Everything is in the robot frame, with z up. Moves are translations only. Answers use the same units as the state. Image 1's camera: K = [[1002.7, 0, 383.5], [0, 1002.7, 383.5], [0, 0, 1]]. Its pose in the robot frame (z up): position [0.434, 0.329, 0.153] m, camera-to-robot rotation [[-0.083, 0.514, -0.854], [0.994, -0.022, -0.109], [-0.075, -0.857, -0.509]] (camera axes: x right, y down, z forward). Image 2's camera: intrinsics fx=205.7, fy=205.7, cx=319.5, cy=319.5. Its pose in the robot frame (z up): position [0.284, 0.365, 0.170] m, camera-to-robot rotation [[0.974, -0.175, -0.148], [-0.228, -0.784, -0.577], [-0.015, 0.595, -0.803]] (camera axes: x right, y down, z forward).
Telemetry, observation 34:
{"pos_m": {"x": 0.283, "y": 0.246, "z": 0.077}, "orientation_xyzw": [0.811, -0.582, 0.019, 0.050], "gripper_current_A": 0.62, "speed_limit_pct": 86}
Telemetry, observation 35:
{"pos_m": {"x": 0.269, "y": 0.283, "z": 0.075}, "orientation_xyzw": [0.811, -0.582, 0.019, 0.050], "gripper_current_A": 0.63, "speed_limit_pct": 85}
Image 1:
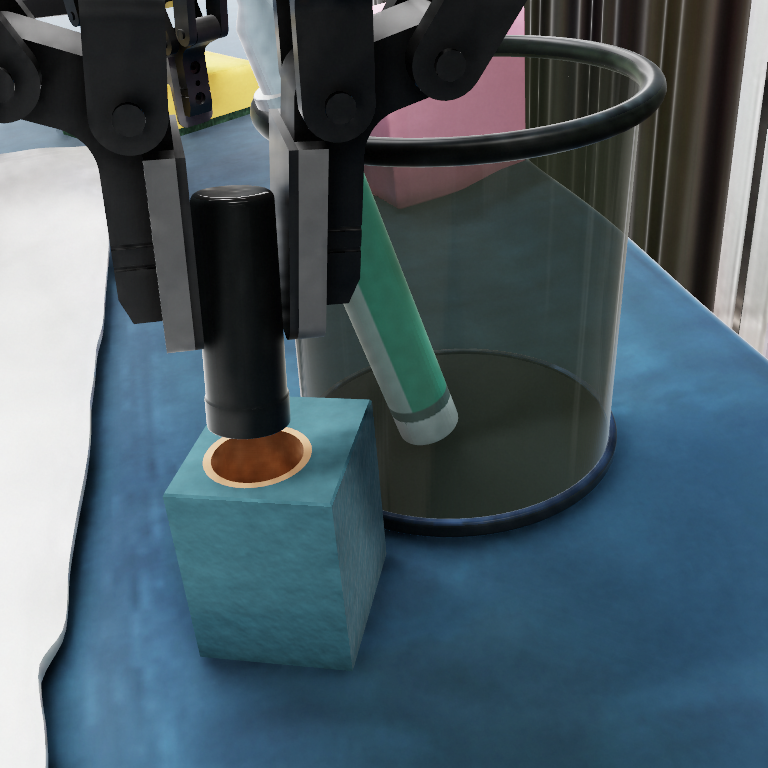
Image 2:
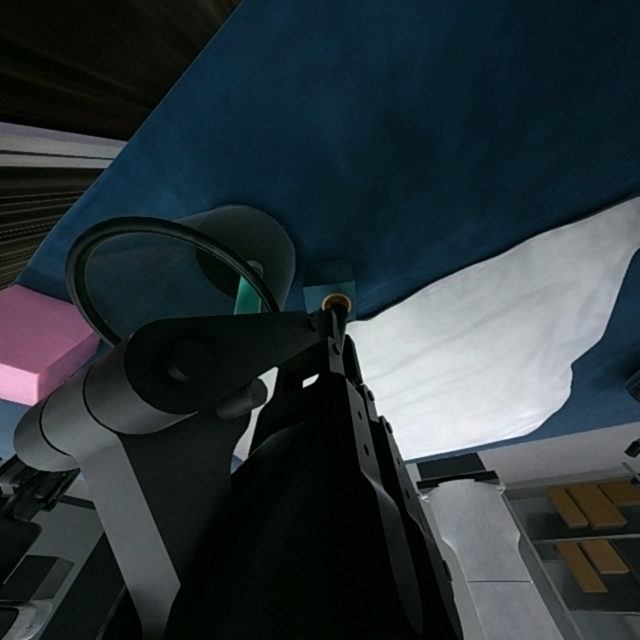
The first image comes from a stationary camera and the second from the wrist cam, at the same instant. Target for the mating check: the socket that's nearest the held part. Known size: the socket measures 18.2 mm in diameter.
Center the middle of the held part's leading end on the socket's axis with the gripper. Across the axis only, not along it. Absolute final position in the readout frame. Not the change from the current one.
{"x": 0.269, "y": 0.284, "z": 0.075}

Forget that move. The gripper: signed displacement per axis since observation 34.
{"x": -0.014, "y": 0.037, "z": -0.002}

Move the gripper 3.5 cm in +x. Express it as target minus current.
{"x": 0.035, "y": 0.000, "z": 0.000}
